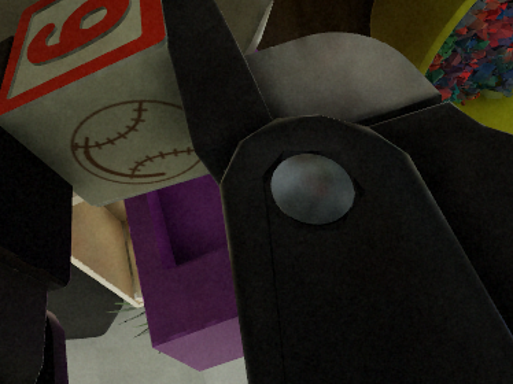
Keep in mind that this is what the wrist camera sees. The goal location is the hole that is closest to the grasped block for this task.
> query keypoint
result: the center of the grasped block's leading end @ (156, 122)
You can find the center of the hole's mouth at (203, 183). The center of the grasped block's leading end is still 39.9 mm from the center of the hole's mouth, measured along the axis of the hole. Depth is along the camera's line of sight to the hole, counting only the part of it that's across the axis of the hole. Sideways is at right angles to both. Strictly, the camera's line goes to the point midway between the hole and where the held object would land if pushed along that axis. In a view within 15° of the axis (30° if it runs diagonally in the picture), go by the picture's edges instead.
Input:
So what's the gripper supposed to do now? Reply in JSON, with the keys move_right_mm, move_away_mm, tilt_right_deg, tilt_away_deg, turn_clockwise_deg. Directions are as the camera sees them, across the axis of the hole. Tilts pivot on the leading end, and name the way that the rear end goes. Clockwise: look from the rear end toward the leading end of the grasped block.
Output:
{"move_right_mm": -0.4, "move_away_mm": 8.9, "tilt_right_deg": 1, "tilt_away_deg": 0, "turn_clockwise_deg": -10}
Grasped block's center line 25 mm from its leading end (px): (89, 40)
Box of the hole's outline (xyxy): [136, 111, 299, 271]
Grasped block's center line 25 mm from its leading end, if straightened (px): (90, 39)
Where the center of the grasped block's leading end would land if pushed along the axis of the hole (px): (224, 207)
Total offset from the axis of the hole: 8.9 mm
